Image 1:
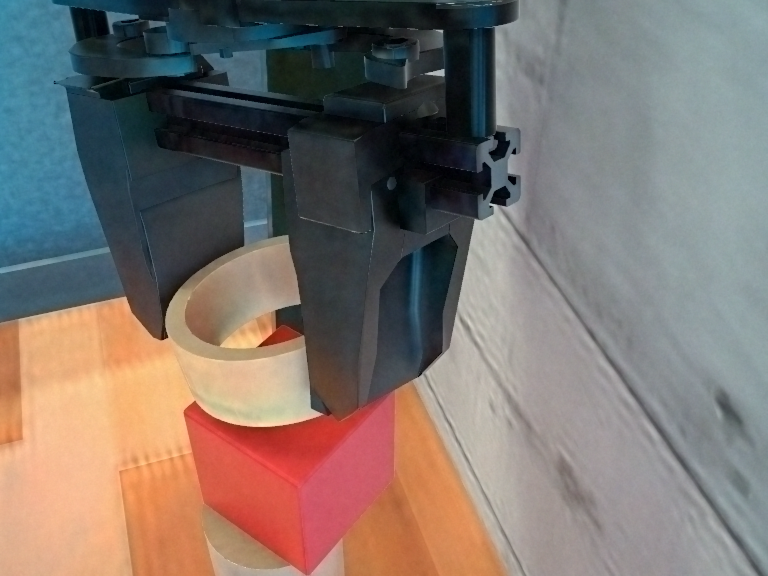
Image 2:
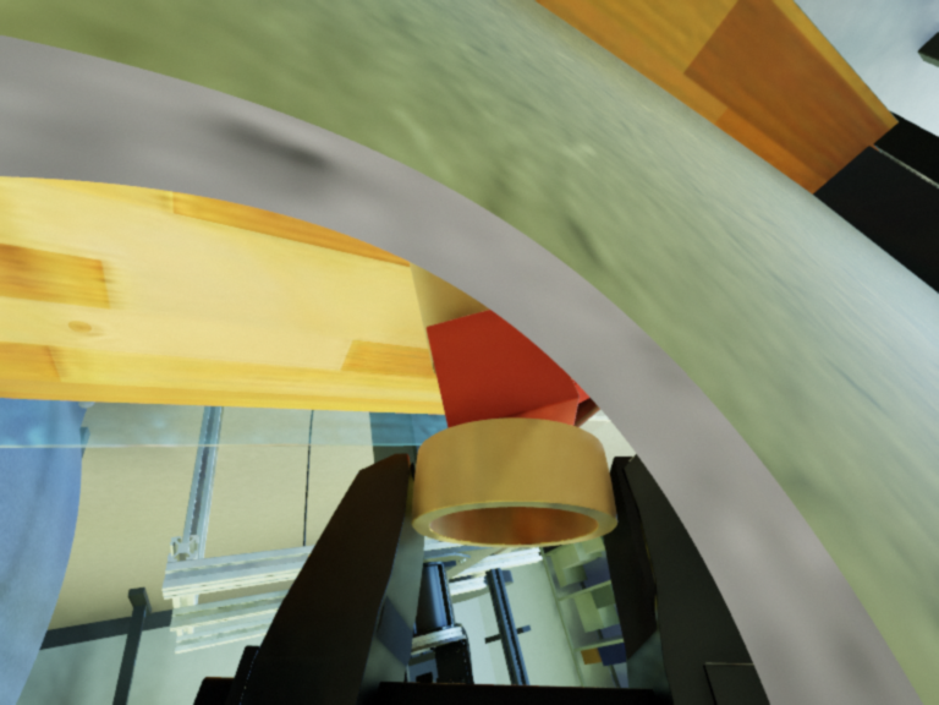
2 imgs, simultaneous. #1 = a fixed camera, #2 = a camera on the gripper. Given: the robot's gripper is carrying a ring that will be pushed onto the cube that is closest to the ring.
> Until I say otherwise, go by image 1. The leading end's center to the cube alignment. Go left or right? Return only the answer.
left
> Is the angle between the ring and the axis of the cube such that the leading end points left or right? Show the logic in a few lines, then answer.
Leading end at (293, 353)
10 mm back along its center line: (280, 311)
If it were straight, that would be at (289, 316)
The difference has a component of 8.5 px left
At about 5.43 px/mm, that's 8.5 / 5.43 = 1.6 mm
Its rear end leans asin(1.6 / 10) = 9° that way, so its leading end points right
Answer: right
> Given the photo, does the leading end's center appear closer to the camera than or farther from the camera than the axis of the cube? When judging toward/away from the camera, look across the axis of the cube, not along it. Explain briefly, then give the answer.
Image 1: leading end at (293, 353), cube at (290, 397)
Image 2: leading end at (509, 458), cube at (517, 440)
Let g be the gap along the axis, d the offset away from image 1's camera, and s the offset to the right in image 1
s ≈ 1.4 mm
In image 1 it looks 8.2 mm out along the axis: 0.65 g + 0.76 d = 8.2
In image 2 it looks 3.0 mm out along the axis: 0.93 g - 0.28 d - 0.24 s = 3.0
Solving: g = 5.4 mm, d = 6.1 mm
Answer: farther
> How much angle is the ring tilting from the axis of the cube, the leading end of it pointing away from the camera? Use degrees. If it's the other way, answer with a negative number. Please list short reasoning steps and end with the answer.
Leading end at (293, 353)
10 mm back along its center line: (280, 311)
If it were straight, that would be at (289, 316)
The difference has a component of 6.9 px farther from the camera
At about 3.75 px/mm, that's 6.9 / 3.75 = 1.8 mm
Its rear end leans asin(1.8 / 10) = 10° that way, so its leading end points closer to the camera
Answer: -10
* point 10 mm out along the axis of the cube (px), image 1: (286, 362)
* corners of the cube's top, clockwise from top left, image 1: (179, 410), (283, 321), (397, 385), (298, 488)
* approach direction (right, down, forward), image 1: [0.00, 0.73, 0.68]
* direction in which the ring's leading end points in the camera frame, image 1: [0.19, 0.82, 0.54]
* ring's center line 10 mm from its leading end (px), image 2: (511, 504)
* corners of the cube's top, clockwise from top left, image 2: (448, 433), (581, 395), (571, 447), (466, 476)
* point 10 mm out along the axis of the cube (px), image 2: (530, 480)
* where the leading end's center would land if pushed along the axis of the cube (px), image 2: (502, 435)
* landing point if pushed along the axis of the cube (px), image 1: (295, 372)
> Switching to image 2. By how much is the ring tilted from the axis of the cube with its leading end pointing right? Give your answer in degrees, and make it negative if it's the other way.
14
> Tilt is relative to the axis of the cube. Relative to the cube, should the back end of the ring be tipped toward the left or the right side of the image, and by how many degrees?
Toward the right side, 14 degrees
